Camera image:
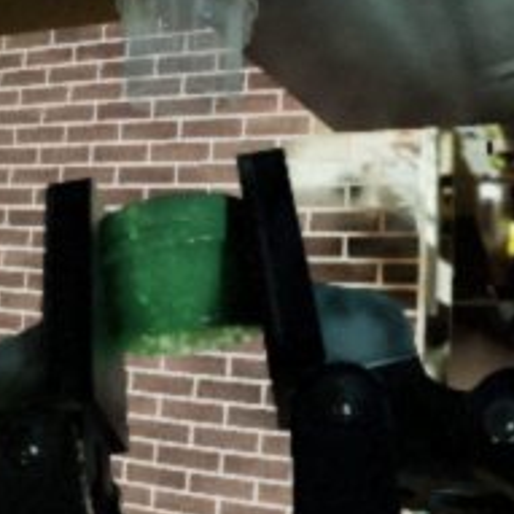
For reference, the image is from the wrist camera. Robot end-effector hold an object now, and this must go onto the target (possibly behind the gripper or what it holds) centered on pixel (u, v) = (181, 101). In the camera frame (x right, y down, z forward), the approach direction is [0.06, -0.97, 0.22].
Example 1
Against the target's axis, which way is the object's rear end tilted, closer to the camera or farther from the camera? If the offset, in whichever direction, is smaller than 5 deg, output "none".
Closer

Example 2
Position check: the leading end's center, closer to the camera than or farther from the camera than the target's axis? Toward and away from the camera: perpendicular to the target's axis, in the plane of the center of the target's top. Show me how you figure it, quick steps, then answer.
Leading end at (173, 220), target at (181, 101)
Gap along the axis ≈ 21.8 mm
Pushed straight on, it lands at (181, 87)
Its miss has a component of 13.8 px closer to the camera
Scale that way ≈ 1.62 px/mm
Offset = 13.8 / 1.62 = 8.5 mm
=> Closer

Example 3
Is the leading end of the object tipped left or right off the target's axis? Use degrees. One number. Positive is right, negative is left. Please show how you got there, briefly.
Leading end at (173, 220)
10 mm back along its center line: (182, 281)
If it were straight, that would be at (169, 283)
The difference has a component of 12.5 px right
At about 6.46 px/mm, that's 12.5 / 6.46 = 1.9 mm
Its rear end leans asin(1.9 / 10) = 11° that way, so its leading end points left
=> -11
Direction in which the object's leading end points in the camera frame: [-0.14, -0.90, 0.41]
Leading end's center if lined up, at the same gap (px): (173, 226)
